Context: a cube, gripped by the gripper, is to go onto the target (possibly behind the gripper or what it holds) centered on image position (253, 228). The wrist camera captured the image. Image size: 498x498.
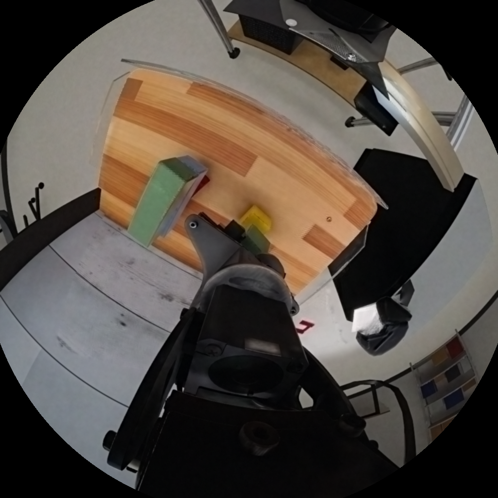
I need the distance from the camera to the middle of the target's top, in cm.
21.5 cm

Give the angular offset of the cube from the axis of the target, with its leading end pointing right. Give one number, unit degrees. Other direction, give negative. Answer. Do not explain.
9

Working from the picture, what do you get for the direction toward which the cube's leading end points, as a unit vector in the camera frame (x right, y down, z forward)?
[0.24, -0.49, 0.84]

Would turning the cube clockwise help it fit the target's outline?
No.

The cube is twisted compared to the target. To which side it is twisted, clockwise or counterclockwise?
Clockwise

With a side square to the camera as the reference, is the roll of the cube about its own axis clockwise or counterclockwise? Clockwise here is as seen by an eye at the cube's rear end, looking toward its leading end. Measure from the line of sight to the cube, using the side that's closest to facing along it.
Clockwise

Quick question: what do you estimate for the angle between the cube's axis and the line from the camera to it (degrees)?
30 degrees

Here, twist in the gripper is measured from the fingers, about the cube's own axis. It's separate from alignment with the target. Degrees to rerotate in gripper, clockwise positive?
-5°

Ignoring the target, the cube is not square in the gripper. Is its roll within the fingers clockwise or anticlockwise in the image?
Clockwise

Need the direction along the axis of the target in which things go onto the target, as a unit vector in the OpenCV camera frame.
[0.10, -0.54, 0.84]

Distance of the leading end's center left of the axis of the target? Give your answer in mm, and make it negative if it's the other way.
-0.3

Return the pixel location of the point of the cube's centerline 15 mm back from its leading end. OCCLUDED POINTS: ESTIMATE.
[248, 247]

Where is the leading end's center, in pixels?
[251, 240]

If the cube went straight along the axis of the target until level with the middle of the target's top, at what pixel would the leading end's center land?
[254, 228]
